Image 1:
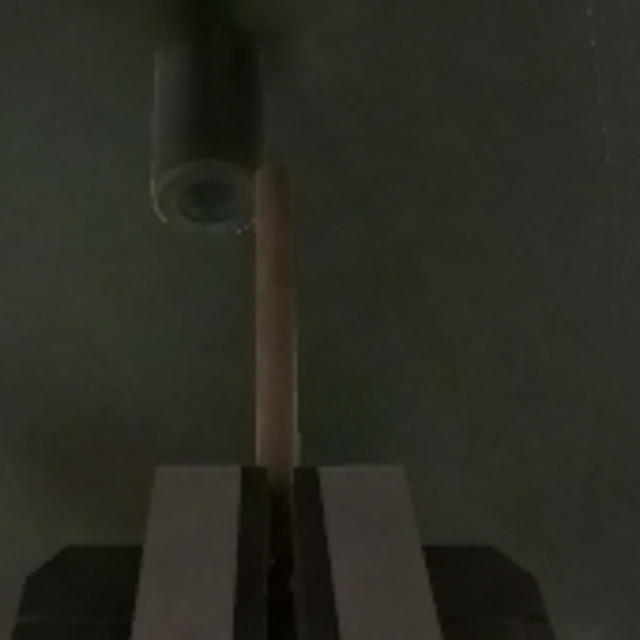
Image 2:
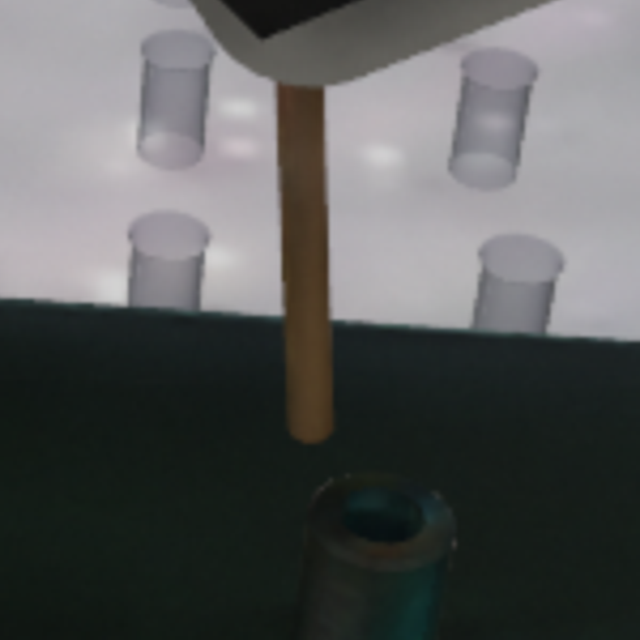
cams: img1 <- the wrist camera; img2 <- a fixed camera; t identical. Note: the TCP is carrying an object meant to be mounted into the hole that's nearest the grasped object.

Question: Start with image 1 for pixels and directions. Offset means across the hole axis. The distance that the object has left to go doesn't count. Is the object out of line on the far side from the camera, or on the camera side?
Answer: On the camera side, 4.4 mm.

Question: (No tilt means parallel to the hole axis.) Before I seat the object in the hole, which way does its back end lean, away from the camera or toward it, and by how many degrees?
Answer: Toward the camera, by 7 degrees.

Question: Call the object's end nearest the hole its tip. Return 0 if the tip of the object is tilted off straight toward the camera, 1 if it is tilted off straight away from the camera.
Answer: 1

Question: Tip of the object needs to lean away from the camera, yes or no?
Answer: No

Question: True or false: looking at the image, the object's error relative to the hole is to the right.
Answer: True

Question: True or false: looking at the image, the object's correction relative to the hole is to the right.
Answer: False

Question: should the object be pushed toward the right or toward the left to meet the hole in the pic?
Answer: toward the left
